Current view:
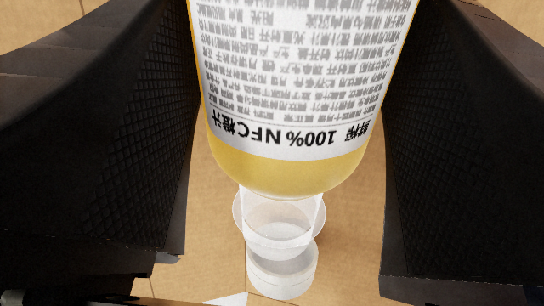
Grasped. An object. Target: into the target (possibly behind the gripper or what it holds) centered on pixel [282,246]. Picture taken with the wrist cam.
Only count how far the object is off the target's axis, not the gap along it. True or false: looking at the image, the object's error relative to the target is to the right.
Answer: False
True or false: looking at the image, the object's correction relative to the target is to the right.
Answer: True
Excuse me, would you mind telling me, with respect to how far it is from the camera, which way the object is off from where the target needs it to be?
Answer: Too near the camera
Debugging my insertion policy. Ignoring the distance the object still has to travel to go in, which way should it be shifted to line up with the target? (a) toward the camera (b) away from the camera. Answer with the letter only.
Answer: b
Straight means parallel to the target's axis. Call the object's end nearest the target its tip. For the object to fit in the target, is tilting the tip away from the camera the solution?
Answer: No
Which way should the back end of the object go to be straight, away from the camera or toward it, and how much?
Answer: Away from the camera, 14 degrees.
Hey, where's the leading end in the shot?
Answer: [277, 227]
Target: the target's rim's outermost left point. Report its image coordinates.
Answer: [250, 242]
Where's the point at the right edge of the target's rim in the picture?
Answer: [315, 249]
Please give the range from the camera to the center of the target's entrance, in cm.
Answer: 13.5 cm
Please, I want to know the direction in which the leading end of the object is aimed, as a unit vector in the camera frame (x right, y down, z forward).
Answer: [-0.04, 0.80, 0.60]
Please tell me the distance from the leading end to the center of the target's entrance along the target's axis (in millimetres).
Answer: 18
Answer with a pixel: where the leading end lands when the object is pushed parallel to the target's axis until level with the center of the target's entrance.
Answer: [275, 253]
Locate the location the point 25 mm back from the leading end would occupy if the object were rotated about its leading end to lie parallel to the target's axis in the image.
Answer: [280, 183]
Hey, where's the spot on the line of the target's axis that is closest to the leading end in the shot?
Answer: [284, 220]
